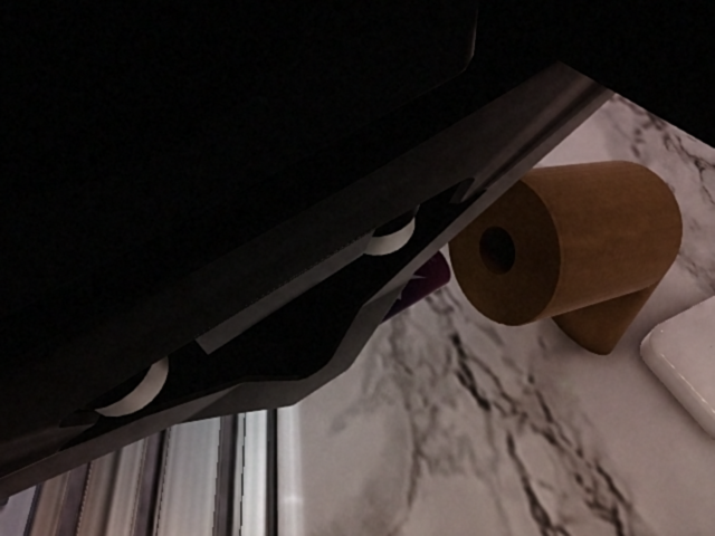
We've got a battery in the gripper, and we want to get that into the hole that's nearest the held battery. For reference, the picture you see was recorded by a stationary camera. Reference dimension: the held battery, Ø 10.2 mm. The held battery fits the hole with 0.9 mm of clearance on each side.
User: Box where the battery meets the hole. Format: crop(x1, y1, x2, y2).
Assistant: crop(390, 140, 560, 310)
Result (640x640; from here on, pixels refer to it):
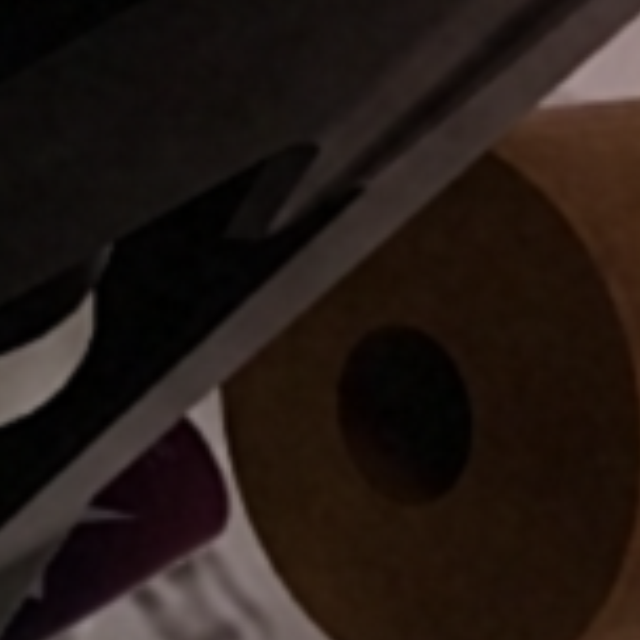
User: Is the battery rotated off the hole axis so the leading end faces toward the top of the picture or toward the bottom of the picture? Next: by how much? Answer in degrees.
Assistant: up, 18°
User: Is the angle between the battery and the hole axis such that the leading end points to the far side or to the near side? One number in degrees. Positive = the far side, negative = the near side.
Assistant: -9
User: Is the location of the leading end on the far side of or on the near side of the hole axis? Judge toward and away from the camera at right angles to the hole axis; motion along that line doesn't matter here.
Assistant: near side
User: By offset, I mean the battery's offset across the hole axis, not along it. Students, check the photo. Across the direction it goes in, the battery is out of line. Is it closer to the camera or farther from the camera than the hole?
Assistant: Closer
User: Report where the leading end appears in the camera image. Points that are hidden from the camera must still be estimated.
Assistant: (182, 460)
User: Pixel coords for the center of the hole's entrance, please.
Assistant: (401, 415)
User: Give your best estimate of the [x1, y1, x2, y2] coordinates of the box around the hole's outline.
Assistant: [337, 324, 471, 505]
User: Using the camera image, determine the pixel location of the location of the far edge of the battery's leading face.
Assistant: (142, 464)
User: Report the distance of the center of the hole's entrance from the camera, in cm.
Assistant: 12.0 cm
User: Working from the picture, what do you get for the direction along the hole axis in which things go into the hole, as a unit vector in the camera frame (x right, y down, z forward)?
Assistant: [0.88, -0.16, 0.44]
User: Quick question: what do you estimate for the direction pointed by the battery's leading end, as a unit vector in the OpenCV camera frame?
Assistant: [0.83, -0.47, 0.29]
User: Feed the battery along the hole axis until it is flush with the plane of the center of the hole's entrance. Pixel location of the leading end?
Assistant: (424, 412)
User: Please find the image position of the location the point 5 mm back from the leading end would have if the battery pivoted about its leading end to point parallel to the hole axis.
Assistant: (112, 474)
